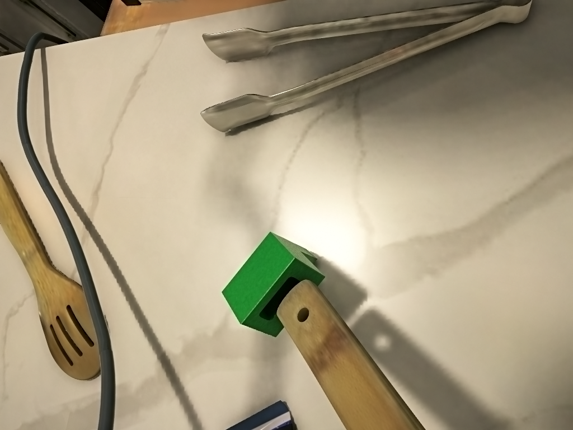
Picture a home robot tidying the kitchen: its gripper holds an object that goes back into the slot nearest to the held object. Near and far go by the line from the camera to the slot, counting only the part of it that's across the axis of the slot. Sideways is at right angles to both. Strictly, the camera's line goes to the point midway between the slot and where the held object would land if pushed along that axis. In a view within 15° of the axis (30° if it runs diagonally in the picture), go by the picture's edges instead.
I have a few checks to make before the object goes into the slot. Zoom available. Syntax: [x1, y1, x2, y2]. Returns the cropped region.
[190, 170, 450, 430]
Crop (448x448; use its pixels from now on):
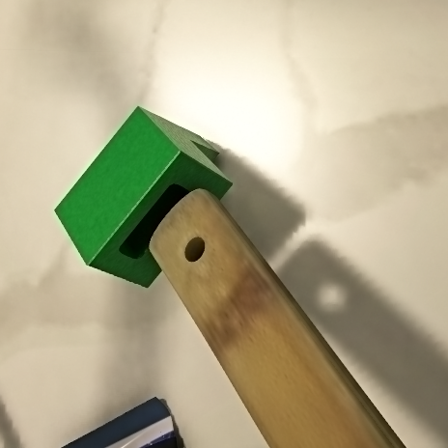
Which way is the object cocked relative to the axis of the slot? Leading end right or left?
Right
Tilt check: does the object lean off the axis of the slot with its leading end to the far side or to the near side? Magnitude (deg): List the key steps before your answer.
Leading end at [176, 215]
50 mm back along its center line: [258, 335]
If it were straight, that would be at [274, 335]
The difference has a component of 9.7 px to the near side
At about 2.07 px/mm, that's 9.7 / 2.07 = 4.7 mm
Its tail end leans asin(4.7 / 50) = 5° that way, so its leading end points to the far side
So: Far side, 5 degrees
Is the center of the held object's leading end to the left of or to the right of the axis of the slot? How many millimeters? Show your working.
Leading end at [176, 215], slot at [155, 222]
Gap along the axis ≈ 2.6 mm
Pushed straight in, it lands at [172, 210]
Its miss has a component of 20.4 px right
Scale that way ≈ 3.26 px/mm
Offset = 20.4 / 3.26 = 6.3 mm
So: Right, 6.3 mm
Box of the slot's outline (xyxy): [115, 181, 194, 260]
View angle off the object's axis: 44 degrees
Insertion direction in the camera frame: [-0.48, -0.44, 0.76]
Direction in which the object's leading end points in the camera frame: [-0.39, -0.41, 0.82]
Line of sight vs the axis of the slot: 49 degrees
